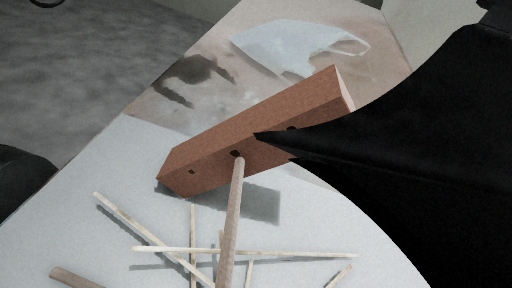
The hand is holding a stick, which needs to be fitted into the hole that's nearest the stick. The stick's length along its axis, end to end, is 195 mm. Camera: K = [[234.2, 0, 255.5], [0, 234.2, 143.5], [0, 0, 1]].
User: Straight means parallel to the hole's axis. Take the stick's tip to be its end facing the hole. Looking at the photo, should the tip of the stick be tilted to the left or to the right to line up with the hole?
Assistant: To the right.
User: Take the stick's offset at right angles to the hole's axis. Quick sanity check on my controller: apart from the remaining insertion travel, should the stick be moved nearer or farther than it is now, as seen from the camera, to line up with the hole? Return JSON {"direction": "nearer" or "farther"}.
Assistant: {"direction": "nearer"}
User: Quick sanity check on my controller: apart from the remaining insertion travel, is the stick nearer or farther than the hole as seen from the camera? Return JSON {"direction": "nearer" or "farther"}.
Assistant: {"direction": "farther"}
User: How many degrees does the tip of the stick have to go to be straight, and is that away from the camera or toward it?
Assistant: 8.5°, toward the camera
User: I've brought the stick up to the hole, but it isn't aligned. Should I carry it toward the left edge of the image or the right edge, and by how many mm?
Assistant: The left edge, 4.7 mm
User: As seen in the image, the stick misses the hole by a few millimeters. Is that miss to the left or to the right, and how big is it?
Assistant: To the right, 4.7 mm
